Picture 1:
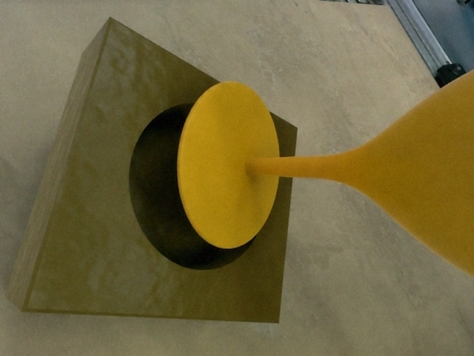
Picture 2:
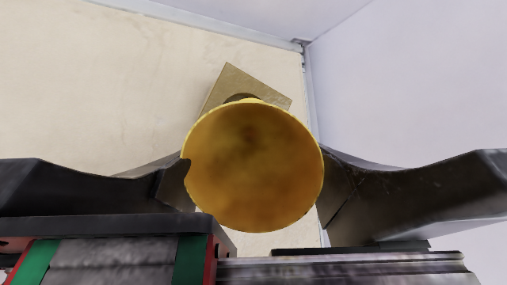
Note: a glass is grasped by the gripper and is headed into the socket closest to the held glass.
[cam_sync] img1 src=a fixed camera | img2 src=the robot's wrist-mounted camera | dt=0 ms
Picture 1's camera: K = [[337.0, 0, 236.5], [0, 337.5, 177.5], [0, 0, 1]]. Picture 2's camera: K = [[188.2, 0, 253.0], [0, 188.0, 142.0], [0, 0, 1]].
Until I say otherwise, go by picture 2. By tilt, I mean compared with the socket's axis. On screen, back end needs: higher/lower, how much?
Higher, 11.1°
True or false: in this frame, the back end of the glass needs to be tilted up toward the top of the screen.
True
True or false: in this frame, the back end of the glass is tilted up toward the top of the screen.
False
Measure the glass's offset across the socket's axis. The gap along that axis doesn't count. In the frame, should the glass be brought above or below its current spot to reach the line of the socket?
Above
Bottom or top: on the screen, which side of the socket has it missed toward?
bottom
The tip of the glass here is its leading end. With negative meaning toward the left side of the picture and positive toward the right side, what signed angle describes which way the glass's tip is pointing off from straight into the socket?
+11.4°
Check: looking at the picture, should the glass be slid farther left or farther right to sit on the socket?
Farther left
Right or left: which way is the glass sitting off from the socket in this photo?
right
